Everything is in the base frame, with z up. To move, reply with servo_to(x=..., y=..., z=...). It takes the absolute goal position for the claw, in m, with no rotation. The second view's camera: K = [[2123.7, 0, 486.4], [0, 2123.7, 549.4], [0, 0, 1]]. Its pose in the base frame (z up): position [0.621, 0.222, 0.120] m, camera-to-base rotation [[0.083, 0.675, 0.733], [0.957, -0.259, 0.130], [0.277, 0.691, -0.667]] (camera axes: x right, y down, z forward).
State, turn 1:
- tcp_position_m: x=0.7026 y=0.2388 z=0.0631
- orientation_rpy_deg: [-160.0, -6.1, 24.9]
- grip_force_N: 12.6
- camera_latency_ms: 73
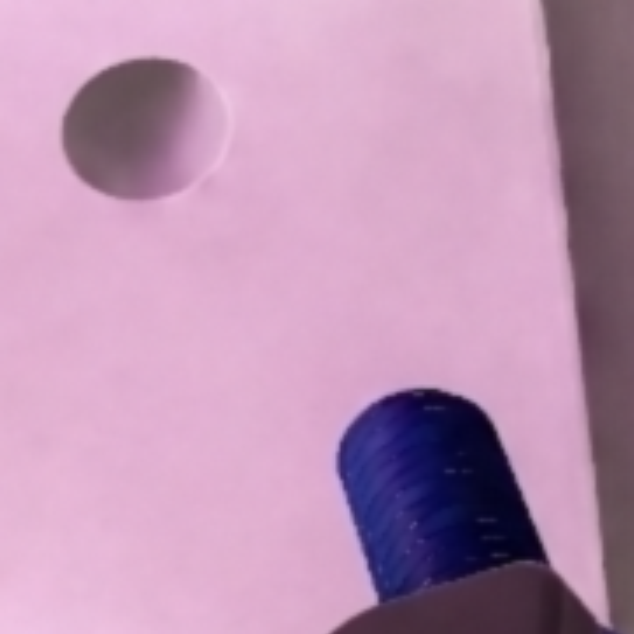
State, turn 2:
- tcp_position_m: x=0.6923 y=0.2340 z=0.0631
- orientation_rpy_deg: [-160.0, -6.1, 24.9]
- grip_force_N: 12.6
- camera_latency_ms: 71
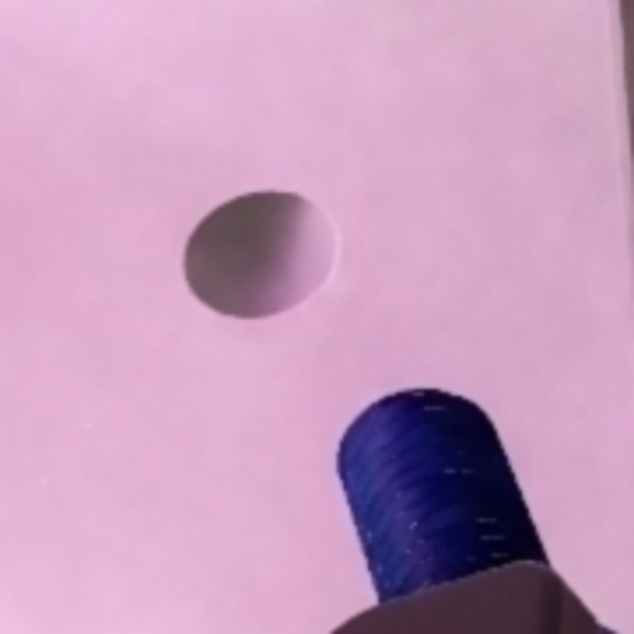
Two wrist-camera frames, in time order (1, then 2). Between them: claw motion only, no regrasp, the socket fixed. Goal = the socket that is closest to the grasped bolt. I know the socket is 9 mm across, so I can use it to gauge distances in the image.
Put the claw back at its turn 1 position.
servo_to(x=0.7026, y=0.2388, z=0.0631)
